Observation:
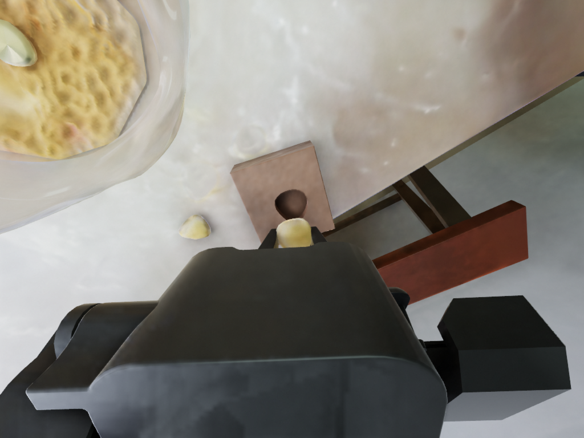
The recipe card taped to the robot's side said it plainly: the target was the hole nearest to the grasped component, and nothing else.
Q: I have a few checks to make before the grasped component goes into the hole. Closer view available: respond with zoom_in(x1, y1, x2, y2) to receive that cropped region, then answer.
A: zoom_in(250, 170, 350, 270)
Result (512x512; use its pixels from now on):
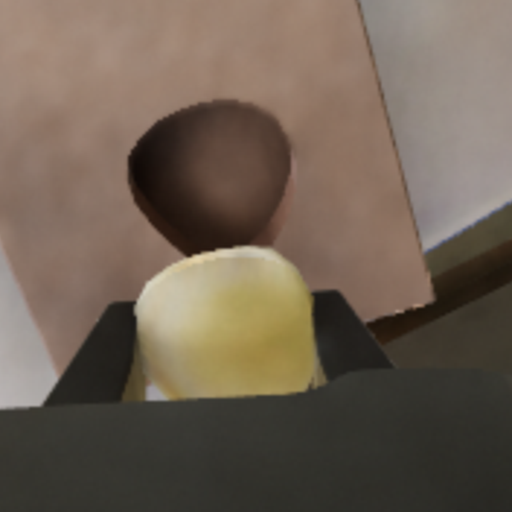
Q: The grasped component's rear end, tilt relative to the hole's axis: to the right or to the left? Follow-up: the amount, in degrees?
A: 3.5° left
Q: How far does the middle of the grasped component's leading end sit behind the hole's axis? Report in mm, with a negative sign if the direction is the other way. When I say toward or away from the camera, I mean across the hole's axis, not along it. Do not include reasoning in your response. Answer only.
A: 5.1
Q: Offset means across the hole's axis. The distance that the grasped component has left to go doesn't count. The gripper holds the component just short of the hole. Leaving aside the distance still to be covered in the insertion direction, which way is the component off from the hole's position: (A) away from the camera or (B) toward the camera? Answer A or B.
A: A
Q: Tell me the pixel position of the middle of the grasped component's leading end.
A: [233, 322]
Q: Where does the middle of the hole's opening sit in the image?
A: [218, 188]
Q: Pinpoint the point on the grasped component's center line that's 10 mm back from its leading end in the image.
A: [235, 365]
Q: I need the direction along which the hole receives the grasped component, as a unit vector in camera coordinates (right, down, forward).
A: [-0.06, -0.46, 0.88]
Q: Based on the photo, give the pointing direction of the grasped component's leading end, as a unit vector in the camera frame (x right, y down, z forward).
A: [-0.01, -0.52, 0.85]
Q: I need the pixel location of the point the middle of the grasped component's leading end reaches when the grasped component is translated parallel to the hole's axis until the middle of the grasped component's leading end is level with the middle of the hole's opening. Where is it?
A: [218, 217]
